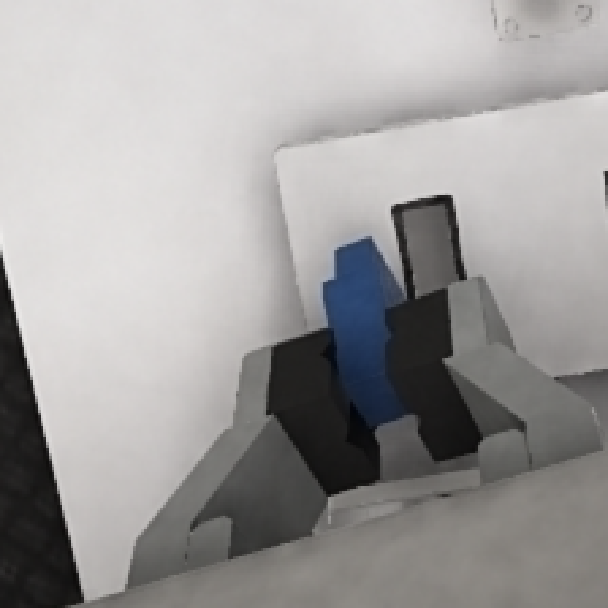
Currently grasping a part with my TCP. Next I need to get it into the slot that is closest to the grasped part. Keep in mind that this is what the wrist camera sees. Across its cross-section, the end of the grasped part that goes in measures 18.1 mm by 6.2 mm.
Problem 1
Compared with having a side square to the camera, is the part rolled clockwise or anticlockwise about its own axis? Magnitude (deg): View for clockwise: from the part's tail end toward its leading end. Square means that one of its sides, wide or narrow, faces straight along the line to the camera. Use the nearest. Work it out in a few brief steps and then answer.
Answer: Across its leading end, its midline runs from (358, 289) to (394, 276)
Square to the camera, that would run from (356, 283) to (395, 281)
So it's rolled about 22° anticlockwise
Answer: 22 degrees anticlockwise
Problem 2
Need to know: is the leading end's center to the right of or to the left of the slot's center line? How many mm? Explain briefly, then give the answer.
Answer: Leading end at (376, 282), slot at (432, 262)
Gap along the axis ≈ 12.2 mm
Pushed straight in, it lands at (376, 266)
Its miss has a component of 55.7 px to the left
Scale that way ≈ 5.89 px/mm
Offset = 55.7 / 5.89 = 9.5 mm
Answer: 9.5 mm left
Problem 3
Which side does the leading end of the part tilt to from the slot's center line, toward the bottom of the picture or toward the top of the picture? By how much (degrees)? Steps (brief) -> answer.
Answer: Leading end at (376, 282)
20 mm back along its center line: (381, 371)
If it were straight, that would be at (374, 315)
The difference has a component of 60.5 px toward the bottom of the picture
At about 6.75 px/mm, that's 60.5 / 6.75 = 9.0 mm
Its tail end leans asin(9.0 / 20) = 27° that way, so its leading end points toward the top of the picture
Answer: 27 degrees up
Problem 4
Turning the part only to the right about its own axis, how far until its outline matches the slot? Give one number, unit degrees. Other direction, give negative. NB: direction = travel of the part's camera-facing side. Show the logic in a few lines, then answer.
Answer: Across its leading end, its midline runs from (358, 289) to (394, 276)
Matched to the slot, that would run from (357, 285) to (395, 279)
So it's rolled about 15° to the left
Answer: 15
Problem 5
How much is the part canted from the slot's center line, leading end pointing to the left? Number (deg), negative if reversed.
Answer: 3
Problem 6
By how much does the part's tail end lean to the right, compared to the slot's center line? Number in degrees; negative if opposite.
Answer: 3
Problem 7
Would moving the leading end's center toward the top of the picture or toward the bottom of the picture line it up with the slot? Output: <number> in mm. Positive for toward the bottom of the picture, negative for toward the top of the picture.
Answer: -0.7
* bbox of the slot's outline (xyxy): [401, 203, 463, 320]
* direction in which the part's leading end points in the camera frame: [-0.03, -0.60, 0.80]
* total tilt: 27 degrees
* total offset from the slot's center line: 9.5 mm
